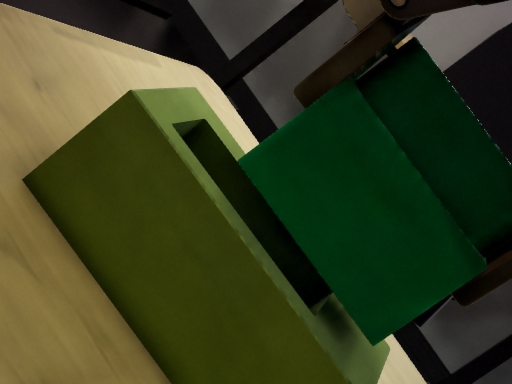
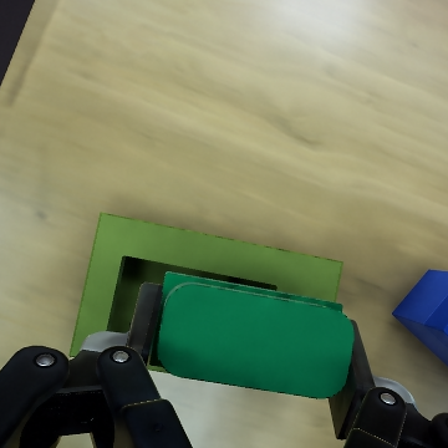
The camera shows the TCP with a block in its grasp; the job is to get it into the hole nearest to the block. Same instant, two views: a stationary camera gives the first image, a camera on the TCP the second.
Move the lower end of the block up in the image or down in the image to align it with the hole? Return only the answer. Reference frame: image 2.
Up
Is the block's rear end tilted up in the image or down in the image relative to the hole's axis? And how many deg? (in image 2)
2 degrees up
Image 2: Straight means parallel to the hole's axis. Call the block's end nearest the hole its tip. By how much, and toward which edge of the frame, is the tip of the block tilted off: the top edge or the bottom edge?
2° toward the bottom edge
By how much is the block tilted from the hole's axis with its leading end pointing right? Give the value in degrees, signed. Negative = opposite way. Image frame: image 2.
-1
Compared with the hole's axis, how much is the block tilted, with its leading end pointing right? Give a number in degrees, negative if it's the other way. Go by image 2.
-1
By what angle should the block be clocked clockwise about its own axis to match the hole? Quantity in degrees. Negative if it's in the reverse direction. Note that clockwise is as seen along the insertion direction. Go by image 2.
1
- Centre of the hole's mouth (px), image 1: [256, 211]
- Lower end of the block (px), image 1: [312, 245]
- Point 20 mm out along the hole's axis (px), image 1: [310, 170]
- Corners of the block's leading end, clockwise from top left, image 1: [236, 160], [257, 153], [381, 322], [373, 347]
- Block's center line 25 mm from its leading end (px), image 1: [382, 194]
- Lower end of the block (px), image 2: [235, 322]
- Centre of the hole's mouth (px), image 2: [193, 310]
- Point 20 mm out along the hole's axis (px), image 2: [194, 317]
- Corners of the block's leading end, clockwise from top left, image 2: [165, 270], [315, 297], [303, 372], [150, 348]
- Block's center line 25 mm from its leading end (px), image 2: [243, 329]
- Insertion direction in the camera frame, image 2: [-0.14, 0.03, 0.99]
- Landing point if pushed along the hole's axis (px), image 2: [233, 319]
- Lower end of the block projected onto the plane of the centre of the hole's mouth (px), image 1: [292, 260]
